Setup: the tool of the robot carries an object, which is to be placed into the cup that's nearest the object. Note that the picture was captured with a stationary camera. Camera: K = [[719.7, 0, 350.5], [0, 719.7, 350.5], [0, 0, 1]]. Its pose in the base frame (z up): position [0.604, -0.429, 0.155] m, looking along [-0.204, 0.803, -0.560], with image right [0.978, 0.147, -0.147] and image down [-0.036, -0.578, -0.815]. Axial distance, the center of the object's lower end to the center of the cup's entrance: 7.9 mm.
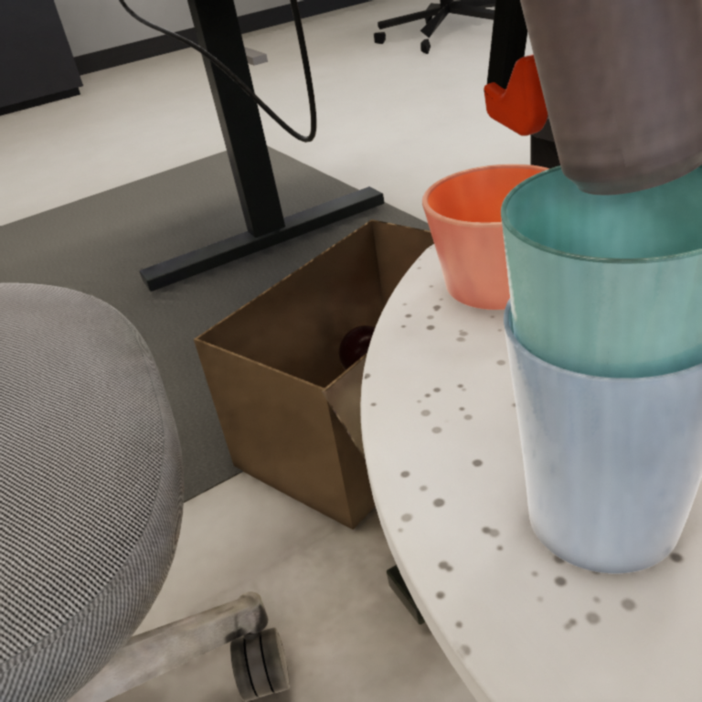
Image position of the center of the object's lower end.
(640, 167)
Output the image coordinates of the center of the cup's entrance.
(623, 203)
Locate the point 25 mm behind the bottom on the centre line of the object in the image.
(614, 33)
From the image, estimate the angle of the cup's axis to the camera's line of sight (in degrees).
66°
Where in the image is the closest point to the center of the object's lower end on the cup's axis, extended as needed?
(625, 165)
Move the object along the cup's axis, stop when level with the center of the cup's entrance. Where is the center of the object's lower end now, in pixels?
(637, 205)
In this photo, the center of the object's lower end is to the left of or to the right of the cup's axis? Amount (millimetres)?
right, 3 mm
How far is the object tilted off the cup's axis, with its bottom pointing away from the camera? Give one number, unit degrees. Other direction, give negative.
-2
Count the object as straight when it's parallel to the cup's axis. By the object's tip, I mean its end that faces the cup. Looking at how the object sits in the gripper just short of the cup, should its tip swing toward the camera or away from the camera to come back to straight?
Its tip should swing 2° away from the camera.
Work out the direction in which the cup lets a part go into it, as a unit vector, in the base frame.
[0.00, 0.00, -1.00]
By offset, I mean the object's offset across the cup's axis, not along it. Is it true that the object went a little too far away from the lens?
No
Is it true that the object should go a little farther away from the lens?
Yes
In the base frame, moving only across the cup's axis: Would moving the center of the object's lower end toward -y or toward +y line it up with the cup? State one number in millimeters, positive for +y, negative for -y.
2
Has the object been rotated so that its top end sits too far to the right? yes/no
no
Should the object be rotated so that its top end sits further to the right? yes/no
yes
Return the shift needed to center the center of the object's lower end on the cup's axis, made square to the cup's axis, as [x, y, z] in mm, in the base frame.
[-2.4, 1.5, 0.0]
